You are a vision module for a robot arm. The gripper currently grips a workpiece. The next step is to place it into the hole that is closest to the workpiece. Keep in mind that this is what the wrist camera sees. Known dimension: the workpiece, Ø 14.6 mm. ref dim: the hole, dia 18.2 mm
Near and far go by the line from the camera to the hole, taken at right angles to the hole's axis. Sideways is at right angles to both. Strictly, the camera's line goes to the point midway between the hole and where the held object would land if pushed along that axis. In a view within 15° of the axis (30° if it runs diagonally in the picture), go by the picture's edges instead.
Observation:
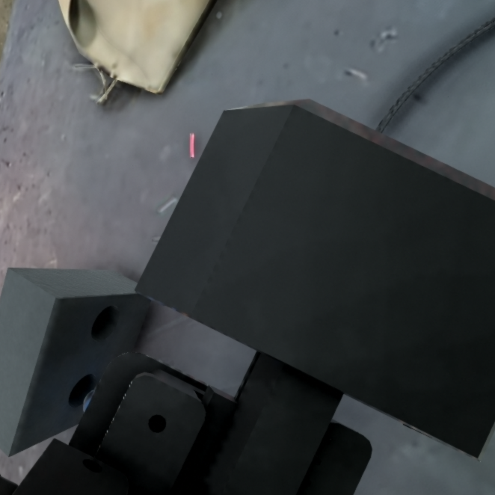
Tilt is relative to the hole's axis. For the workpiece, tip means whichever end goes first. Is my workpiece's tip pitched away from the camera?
Yes.

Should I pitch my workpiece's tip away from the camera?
No.

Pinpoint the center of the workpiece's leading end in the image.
[89, 397]

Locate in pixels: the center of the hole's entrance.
[83, 390]

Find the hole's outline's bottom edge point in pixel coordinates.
[70, 407]

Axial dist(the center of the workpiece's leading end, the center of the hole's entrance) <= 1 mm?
no

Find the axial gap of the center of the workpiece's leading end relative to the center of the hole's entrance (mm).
5.2

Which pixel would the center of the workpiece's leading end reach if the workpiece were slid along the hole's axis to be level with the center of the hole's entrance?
[82, 391]
